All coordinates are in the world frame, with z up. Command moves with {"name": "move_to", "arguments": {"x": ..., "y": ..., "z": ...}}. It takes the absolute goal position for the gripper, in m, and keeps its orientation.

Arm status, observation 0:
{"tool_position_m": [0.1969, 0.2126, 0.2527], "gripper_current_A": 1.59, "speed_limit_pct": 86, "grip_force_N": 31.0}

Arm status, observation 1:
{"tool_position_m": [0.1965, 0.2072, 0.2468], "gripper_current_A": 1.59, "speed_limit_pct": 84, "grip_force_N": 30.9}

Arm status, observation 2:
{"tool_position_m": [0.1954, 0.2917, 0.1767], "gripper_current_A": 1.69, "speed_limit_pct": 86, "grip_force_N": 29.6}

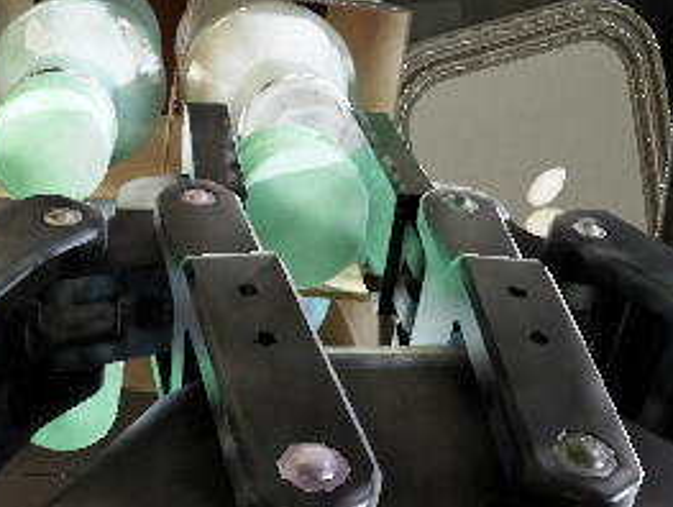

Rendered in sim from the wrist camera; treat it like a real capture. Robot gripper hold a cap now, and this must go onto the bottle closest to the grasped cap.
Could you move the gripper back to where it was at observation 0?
{"name": "move_to", "arguments": {"x": 0.1969, "y": 0.2126, "z": 0.2527}}
